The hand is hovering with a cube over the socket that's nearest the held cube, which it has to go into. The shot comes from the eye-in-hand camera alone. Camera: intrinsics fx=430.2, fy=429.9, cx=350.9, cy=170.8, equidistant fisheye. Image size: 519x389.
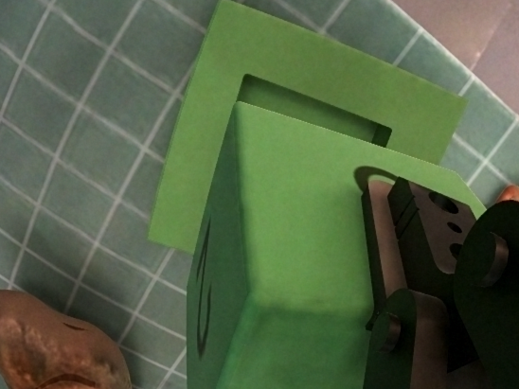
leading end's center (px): [316, 231]
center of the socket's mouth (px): [297, 171]
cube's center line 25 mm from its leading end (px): [335, 290]
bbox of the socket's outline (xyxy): [199, 73, 398, 253]
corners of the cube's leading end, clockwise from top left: [235, 98], [464, 172], [369, 312], [175, 284]
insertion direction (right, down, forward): [-0.21, -0.34, 0.92]
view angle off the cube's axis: 42 degrees
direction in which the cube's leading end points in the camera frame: [-0.26, -0.53, 0.81]
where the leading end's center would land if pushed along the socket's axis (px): [294, 152]
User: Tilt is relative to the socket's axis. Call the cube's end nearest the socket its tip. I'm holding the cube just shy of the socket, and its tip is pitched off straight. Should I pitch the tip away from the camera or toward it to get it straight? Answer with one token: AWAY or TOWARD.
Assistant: AWAY
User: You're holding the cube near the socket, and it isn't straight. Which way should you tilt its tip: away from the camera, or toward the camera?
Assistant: away
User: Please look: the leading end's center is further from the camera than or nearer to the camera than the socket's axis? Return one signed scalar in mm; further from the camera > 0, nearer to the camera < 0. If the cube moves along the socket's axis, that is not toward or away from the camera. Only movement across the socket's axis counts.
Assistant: -10
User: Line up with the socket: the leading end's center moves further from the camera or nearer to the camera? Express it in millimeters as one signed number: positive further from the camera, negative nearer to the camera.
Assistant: 10
